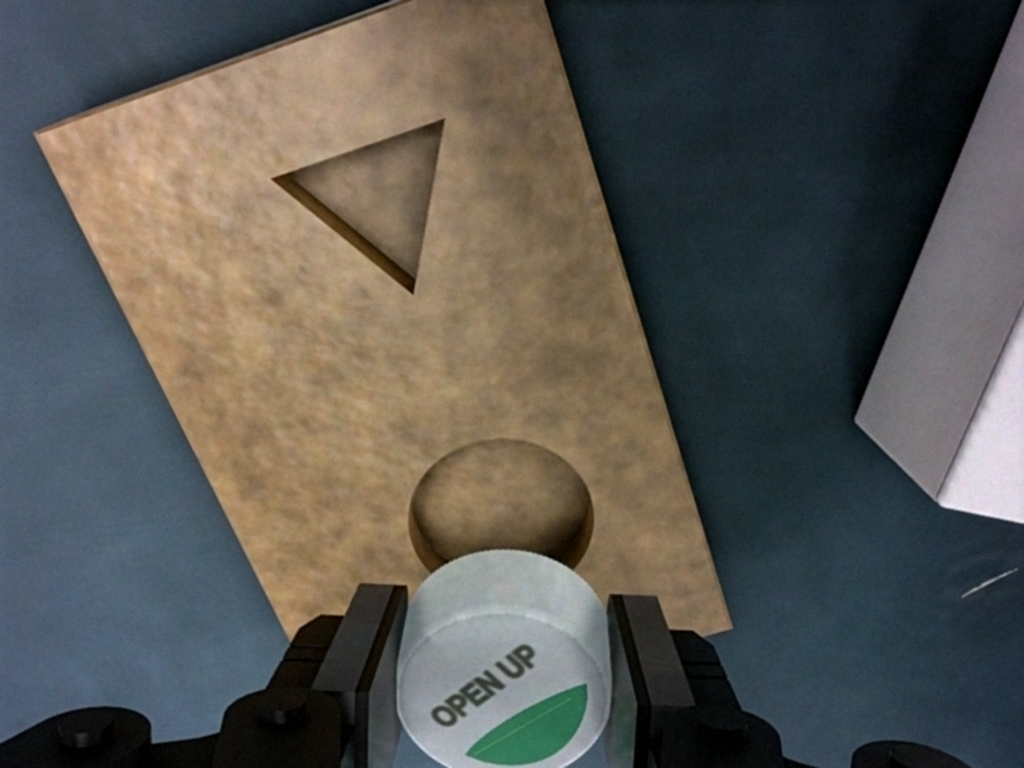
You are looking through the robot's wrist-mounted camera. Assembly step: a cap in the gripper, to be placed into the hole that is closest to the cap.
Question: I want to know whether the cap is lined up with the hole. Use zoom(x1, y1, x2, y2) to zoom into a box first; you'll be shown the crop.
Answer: zoom(240, 340, 650, 750)
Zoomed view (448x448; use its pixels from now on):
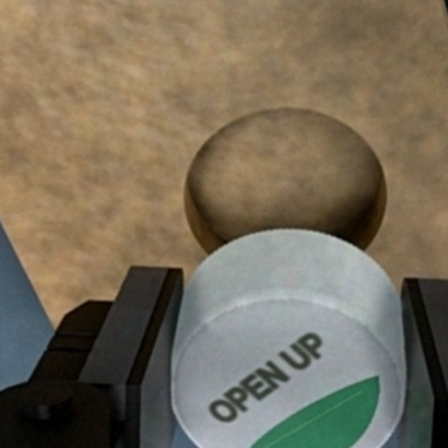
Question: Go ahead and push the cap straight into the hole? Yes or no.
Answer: No. Swing the cap's tail end 4° right, pivoting on its leading end. Then push it straight in.
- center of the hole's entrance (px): [285, 199]
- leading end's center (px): [291, 324]
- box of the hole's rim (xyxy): [184, 107, 386, 284]
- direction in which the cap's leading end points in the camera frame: [0.04, -0.40, 0.92]
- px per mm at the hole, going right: 6.1
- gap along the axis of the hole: 32.9 mm
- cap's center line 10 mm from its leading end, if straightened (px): [292, 371]
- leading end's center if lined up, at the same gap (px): [289, 321]
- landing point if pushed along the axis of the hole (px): [287, 202]
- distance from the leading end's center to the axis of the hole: 0.6 mm
